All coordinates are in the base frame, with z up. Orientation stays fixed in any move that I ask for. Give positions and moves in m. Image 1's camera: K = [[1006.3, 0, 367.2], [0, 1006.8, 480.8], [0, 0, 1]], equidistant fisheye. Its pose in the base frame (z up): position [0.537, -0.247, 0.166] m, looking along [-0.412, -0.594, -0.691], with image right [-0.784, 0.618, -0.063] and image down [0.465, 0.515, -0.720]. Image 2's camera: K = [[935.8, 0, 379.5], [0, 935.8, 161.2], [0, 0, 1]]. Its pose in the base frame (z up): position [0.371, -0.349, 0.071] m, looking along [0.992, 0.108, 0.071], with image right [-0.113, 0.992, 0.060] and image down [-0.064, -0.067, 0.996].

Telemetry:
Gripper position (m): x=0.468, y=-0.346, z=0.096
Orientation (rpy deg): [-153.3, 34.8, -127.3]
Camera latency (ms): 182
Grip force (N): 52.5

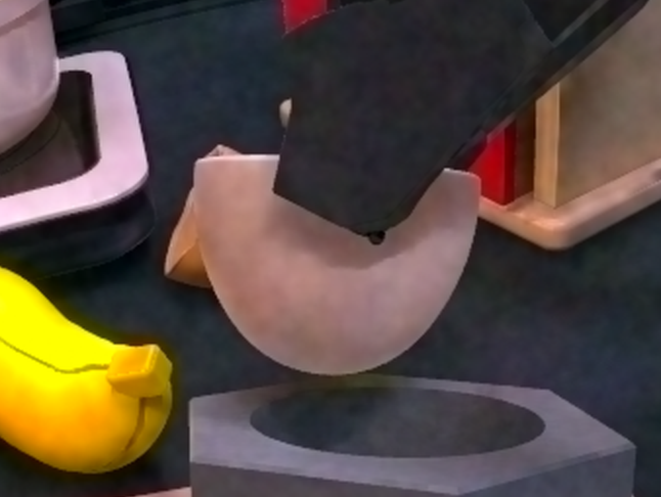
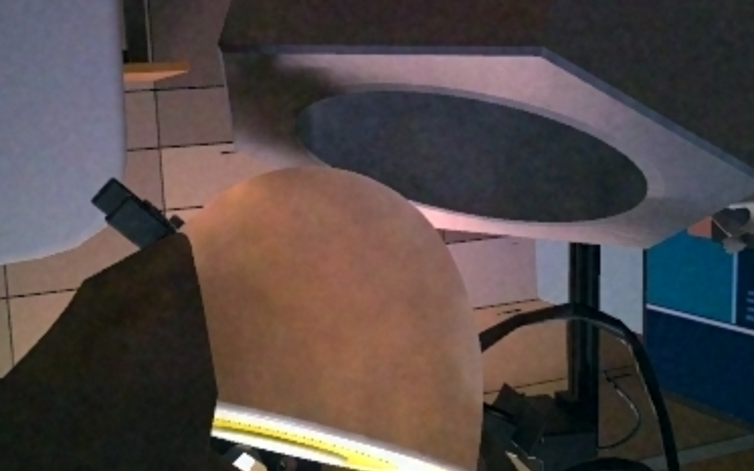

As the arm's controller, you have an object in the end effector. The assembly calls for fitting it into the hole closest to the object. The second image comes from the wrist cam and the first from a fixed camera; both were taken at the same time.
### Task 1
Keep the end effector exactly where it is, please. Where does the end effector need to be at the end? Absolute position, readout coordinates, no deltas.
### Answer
x=0.468, y=-0.346, z=0.096
